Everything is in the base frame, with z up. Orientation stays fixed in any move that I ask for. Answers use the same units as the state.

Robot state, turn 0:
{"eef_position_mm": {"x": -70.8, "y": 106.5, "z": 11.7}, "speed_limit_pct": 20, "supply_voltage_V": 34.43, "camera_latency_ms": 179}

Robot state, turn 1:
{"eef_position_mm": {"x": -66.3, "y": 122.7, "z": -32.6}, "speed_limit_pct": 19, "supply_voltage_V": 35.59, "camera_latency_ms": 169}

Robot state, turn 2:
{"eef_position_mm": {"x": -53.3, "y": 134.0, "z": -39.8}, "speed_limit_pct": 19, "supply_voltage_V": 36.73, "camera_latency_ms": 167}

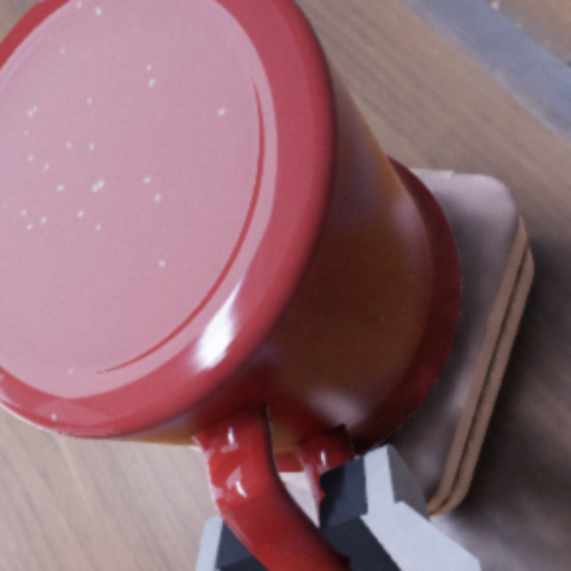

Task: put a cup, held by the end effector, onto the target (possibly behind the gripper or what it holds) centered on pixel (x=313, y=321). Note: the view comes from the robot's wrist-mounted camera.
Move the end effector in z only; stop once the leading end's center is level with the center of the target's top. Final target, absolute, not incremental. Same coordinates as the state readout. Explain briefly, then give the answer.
Now at {"x": -53.3, "y": 134.0, "z": -39.8}
Move by {"x": 0.0, "y": 0.0, "z": -15.3}
x: -53.3 + 0.0 = -53.3
y: 134.0 + 0.0 = 134.0
z: -39.8 - 15.3 = -55.1
Final answer: {"x": -53.3, "y": 134.0, "z": -55.1}

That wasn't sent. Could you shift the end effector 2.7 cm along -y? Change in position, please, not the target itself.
{"x": 0.0, "y": -27.0, "z": 0.0}
